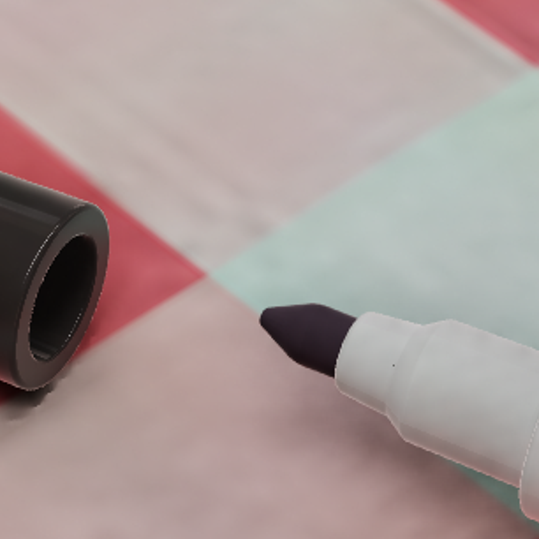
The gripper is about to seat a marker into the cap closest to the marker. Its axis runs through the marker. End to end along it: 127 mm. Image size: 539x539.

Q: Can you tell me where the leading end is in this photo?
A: (262, 315)

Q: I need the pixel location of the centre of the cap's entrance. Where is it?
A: (63, 298)

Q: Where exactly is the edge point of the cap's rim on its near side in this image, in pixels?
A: (39, 289)

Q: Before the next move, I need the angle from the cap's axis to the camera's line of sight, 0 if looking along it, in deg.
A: 68

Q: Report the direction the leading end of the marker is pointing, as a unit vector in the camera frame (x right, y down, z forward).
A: [-0.91, -0.36, 0.21]

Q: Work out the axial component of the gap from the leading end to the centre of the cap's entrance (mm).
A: 18

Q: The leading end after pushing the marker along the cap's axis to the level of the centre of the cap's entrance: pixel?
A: (70, 242)

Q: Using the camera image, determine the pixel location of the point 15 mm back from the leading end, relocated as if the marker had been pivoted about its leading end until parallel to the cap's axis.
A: (428, 379)

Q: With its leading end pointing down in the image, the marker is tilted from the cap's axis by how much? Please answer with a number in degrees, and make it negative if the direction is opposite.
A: 0

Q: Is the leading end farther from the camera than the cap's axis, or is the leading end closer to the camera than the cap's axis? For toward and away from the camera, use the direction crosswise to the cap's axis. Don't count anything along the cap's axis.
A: closer

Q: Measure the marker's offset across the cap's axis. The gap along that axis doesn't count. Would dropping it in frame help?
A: Yes

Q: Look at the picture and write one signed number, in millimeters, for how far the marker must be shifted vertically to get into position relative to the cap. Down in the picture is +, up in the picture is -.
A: +5 mm

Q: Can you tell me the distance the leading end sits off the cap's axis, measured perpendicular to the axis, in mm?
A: 5
